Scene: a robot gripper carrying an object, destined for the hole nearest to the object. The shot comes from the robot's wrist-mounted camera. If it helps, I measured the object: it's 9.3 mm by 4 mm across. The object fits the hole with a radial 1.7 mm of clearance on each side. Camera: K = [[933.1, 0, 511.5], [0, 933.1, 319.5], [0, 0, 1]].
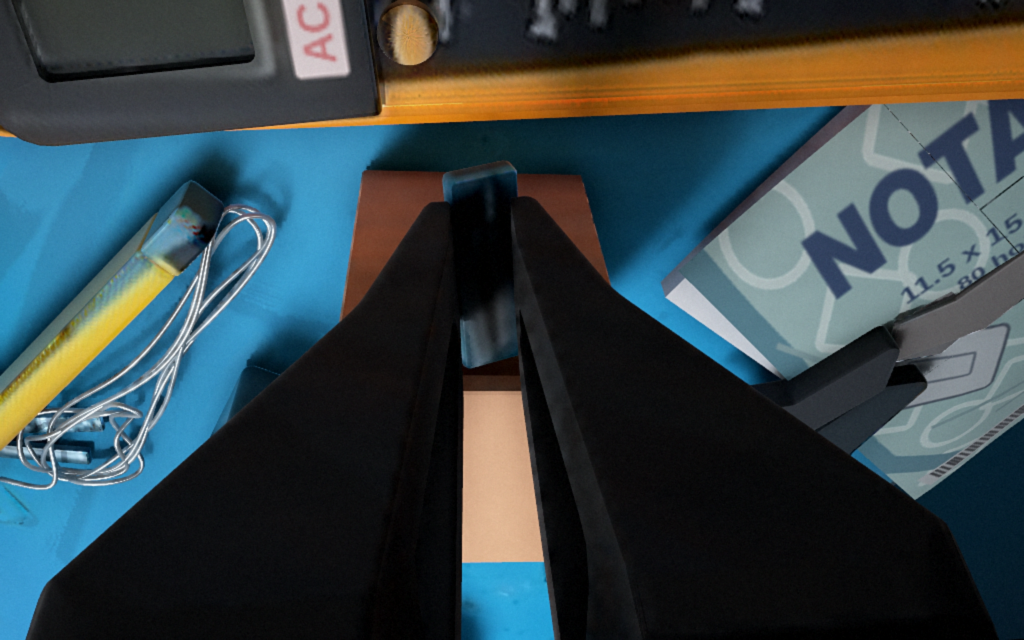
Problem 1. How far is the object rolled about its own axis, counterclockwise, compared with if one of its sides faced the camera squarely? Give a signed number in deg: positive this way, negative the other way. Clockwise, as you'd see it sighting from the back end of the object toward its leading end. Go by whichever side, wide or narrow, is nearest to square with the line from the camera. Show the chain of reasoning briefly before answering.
Across its leading end, its midline runs from [460, 364] to [521, 348]
Square to the camera, that would run from [459, 358] to [524, 354]
So it's rolled about 19° counterclockwise
Final answer: 19
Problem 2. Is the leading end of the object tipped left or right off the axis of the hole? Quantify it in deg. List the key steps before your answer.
Leading end at [491, 356]
20 mm back along its center line: [483, 233]
If it were straight, that would be at [498, 234]
The difference has a component of 14.6 px left
At about 7.69 px/mm, that's 14.6 / 7.69 = 1.9 mm
Its back end leans asin(1.9 / 20) = 5° that way, so its leading end points right
Final answer: 5° right
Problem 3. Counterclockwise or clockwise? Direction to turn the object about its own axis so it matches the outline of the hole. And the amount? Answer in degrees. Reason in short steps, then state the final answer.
Across its leading end, its midline runs from [460, 364] to [521, 348]
Matched to the hole, that would run from [459, 358] to [524, 354]
So it's rolled about 18° counterclockwise
Final answer: 18° clockwise
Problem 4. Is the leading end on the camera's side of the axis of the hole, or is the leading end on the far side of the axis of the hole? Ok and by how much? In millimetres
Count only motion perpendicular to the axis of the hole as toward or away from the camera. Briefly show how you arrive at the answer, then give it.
Leading end at [491, 356], hole at [493, 359]
Gap along the axis ≈ 2.9 mm
Pushed straight in, it lands at [490, 372]
Its miss has a component of 12.9 px towards the camera
Scale that way ≈ 4.24 px/mm
Offset = 12.9 / 4.24 = 3.0 mm
Final answer: 3.0 mm to the camera's side
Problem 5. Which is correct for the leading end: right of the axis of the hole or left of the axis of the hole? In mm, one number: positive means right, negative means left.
-0.3
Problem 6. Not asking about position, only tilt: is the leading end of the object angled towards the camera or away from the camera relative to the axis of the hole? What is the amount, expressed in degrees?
1° towards
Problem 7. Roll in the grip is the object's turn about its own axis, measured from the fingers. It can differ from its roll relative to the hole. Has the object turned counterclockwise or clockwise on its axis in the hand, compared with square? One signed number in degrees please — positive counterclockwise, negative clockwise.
19
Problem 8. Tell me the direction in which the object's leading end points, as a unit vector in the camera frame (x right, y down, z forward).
[0.04, 0.82, 0.57]
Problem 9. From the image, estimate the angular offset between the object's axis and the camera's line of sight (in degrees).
53
